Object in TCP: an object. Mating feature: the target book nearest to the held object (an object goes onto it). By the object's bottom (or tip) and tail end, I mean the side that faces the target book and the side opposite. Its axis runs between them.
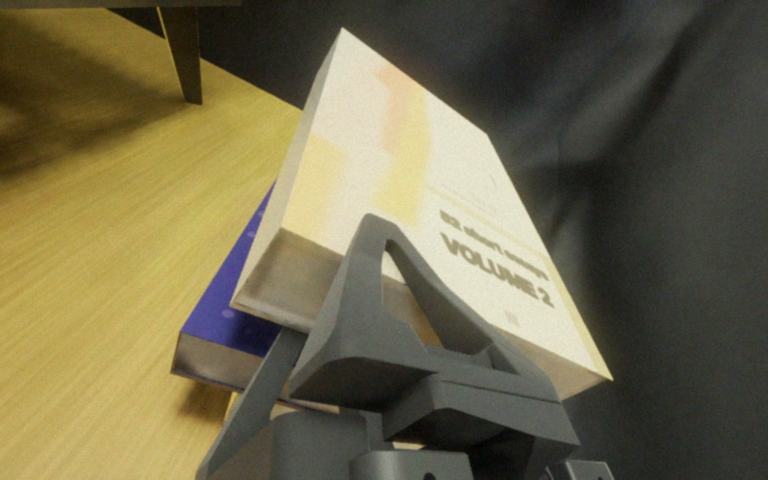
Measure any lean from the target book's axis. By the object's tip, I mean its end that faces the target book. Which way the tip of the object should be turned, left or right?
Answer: It should be turned to the right.

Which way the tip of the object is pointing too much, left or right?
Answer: It points too much to the left.

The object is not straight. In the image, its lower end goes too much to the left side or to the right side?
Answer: left

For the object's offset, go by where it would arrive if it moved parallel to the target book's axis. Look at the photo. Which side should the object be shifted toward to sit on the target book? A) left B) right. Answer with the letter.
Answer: B

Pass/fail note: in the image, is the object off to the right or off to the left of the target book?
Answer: Off to the left

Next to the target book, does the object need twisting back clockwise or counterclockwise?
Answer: clockwise

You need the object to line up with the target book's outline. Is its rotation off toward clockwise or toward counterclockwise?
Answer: It's off toward counterclockwise.

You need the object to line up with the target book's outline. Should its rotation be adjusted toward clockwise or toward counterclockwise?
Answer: It should be adjusted toward clockwise.
